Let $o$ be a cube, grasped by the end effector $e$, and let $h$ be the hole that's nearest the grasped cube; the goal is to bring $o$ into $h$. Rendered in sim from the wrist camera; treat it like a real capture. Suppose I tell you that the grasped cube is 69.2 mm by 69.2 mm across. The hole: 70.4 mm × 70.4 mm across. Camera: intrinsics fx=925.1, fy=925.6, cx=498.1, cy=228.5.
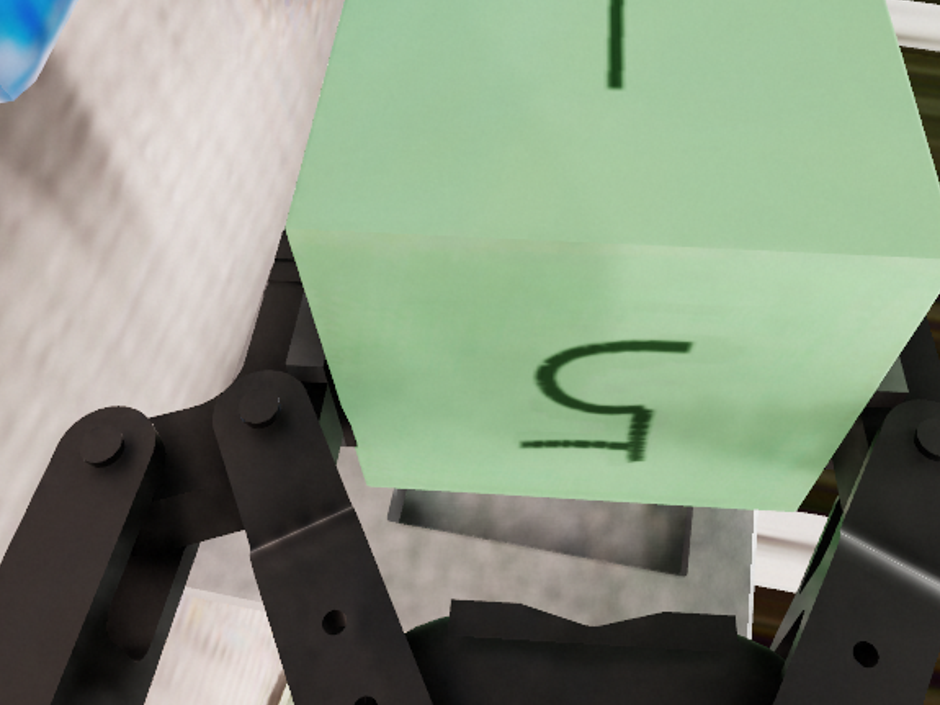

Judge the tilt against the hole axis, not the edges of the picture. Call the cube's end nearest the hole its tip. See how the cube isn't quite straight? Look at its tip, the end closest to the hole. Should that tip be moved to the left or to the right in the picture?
Right
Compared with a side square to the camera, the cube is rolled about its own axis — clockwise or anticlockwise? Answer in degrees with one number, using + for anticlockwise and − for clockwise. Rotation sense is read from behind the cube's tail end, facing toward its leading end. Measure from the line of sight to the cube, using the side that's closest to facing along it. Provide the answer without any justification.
+5
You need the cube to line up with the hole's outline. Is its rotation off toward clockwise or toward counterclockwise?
It's off toward counterclockwise.
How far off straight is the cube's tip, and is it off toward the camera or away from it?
8°, toward the camera
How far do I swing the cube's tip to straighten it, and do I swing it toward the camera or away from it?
8°, away from the camera
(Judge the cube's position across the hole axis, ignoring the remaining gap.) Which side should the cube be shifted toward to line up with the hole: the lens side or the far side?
the far side
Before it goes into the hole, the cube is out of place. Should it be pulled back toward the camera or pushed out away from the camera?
Pushed out
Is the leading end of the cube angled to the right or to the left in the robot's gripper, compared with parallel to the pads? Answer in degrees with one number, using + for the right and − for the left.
0
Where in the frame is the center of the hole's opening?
(557, 403)
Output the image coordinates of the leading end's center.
(581, 318)
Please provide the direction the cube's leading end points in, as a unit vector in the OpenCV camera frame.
[0.01, 0.61, 0.79]
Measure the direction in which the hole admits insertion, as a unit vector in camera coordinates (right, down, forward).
[0.05, 0.50, 0.86]
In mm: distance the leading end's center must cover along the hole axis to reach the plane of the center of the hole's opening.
66 mm
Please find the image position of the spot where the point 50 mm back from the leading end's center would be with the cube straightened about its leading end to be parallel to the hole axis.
(589, 165)
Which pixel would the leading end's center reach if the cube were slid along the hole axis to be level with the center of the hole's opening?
(575, 430)
